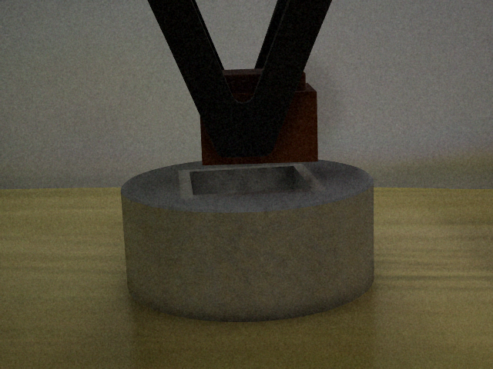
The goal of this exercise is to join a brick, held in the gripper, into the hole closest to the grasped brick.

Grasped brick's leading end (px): (259, 154)
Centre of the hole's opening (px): (247, 179)
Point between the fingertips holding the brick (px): (243, 147)
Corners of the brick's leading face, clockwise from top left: (207, 147), (309, 144), (318, 161), (202, 165)
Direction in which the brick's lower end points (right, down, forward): [0.03, 0.98, 0.20]
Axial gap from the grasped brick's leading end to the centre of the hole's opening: 7.0 mm
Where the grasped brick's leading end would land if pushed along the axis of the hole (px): (260, 177)
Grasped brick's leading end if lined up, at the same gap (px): (246, 156)

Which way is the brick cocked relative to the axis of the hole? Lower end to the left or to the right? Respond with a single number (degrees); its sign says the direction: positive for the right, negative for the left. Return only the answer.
0

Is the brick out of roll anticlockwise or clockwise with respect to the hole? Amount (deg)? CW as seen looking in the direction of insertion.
6 degrees clockwise

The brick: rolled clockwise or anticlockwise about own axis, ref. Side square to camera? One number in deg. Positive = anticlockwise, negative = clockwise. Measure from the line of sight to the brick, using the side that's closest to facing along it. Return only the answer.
1

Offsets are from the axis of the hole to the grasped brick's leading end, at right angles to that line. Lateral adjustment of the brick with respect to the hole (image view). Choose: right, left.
Left

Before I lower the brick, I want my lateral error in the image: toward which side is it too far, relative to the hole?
The right.
